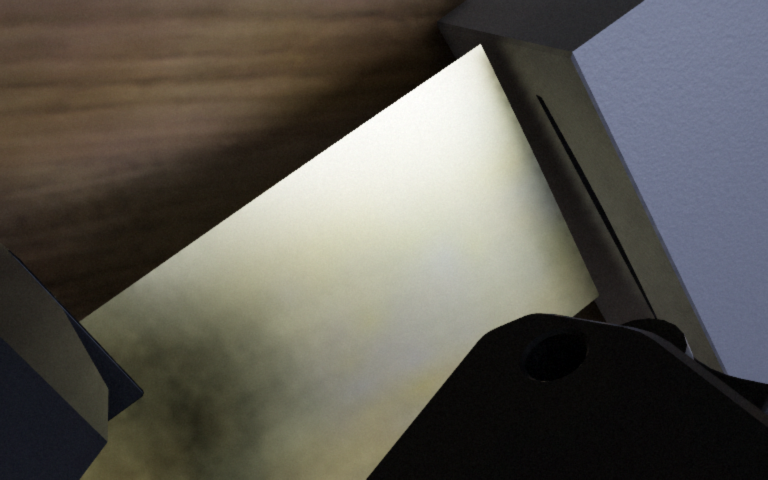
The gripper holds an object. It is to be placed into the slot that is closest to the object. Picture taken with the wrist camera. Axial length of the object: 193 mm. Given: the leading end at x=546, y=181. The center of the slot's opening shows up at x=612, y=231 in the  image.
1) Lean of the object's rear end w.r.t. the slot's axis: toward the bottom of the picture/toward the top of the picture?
Down

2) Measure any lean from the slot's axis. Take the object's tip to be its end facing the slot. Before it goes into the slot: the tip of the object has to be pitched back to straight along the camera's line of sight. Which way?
Toward the lens
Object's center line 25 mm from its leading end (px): x=471, y=237
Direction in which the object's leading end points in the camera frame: [0.80, -0.59, 0.15]
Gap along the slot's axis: 5.8 mm
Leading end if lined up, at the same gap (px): x=593, y=244
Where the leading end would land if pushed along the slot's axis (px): x=565, y=168
